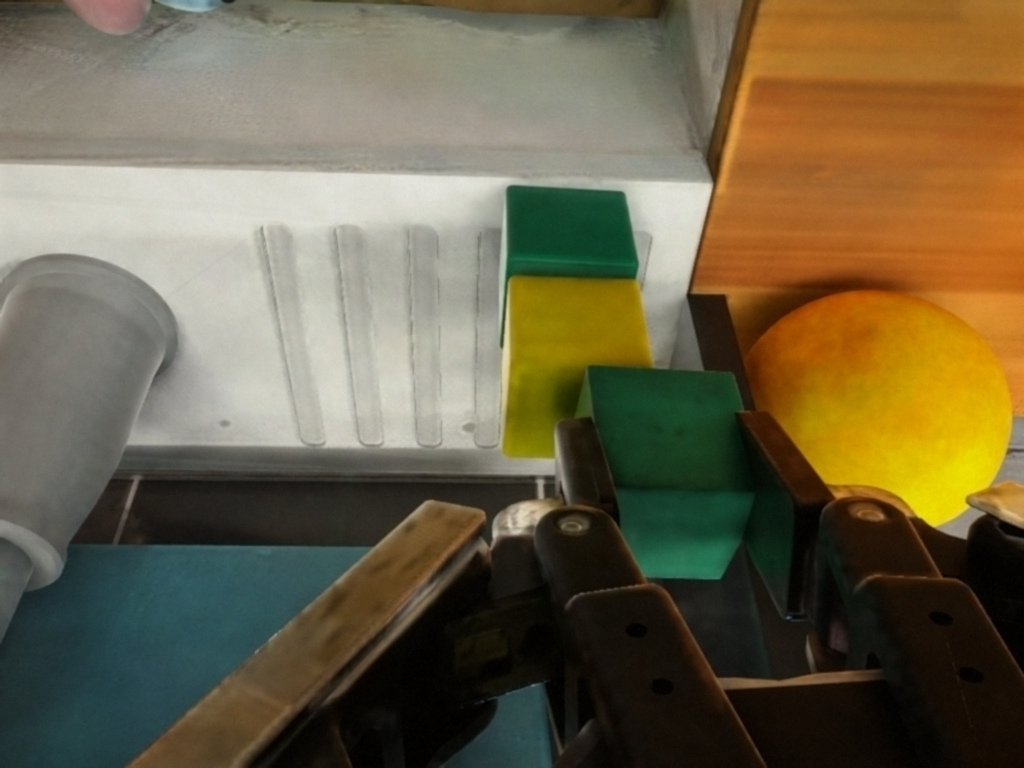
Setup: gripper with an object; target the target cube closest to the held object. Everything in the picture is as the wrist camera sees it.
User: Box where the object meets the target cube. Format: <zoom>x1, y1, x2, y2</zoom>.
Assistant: <zoom>390, 160, 840, 610</zoom>
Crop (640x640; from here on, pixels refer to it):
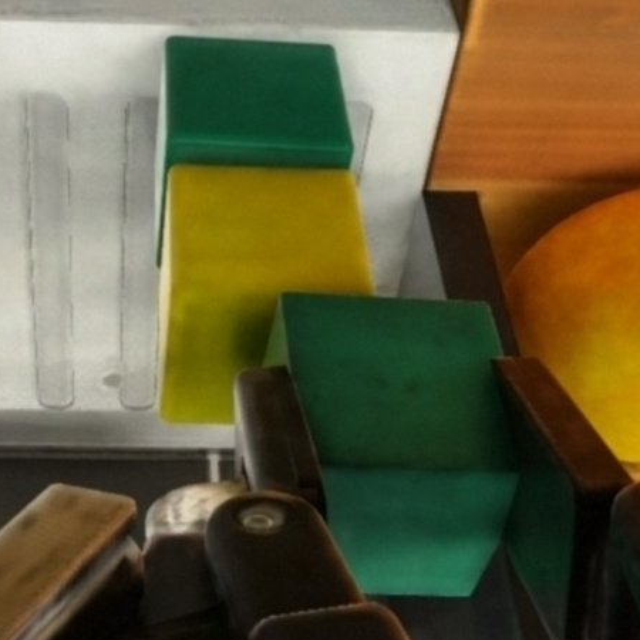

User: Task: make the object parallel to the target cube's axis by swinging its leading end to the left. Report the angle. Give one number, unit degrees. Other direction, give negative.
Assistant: -1.1

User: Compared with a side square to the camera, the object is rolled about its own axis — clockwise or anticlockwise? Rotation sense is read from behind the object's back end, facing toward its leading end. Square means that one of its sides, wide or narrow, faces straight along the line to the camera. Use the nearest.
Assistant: clockwise

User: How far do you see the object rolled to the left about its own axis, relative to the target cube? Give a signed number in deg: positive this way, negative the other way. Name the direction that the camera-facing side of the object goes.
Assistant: -3.3

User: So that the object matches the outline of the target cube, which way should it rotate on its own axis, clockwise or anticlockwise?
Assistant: anticlockwise

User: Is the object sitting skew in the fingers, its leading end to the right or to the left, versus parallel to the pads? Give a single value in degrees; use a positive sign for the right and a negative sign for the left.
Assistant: -0.2

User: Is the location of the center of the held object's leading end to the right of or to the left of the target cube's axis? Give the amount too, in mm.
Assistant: right, 14 mm

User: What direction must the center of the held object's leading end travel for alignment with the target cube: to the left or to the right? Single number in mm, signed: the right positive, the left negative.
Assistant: -14

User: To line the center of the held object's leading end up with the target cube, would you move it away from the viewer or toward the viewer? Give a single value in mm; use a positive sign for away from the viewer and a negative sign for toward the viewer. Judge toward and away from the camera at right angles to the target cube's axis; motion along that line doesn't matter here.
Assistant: 1

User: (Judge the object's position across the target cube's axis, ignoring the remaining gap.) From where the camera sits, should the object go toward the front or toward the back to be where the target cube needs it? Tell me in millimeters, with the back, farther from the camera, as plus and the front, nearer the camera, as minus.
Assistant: +1 mm

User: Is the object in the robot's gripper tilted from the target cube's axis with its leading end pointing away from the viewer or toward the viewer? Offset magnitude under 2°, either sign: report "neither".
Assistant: neither

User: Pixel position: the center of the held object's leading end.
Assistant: [362, 364]

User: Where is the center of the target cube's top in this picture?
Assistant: [262, 368]

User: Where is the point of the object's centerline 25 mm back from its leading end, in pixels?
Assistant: [388, 508]

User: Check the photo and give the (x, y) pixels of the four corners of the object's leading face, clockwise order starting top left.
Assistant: [280, 288], [489, 300], [433, 431], [247, 423]

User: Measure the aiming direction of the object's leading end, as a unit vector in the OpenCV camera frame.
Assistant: [-0.04, -0.73, 0.68]

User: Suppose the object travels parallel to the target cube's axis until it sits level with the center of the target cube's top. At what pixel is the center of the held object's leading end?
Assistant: [360, 351]

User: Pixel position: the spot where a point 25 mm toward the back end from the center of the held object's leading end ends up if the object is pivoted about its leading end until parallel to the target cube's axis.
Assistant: [385, 508]
